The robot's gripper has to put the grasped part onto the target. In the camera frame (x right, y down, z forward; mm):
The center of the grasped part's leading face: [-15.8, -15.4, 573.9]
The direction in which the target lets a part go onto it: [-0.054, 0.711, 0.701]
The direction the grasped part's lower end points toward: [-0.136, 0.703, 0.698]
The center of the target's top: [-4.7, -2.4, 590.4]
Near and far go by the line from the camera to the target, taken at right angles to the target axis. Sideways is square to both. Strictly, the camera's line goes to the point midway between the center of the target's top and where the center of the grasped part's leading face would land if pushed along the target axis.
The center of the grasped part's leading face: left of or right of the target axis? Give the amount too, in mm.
12.1 mm left
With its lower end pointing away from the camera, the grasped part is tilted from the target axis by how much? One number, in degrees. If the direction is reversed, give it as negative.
+0.1
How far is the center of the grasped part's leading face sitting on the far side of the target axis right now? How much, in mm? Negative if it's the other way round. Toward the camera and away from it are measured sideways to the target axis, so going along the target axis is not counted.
-3.0
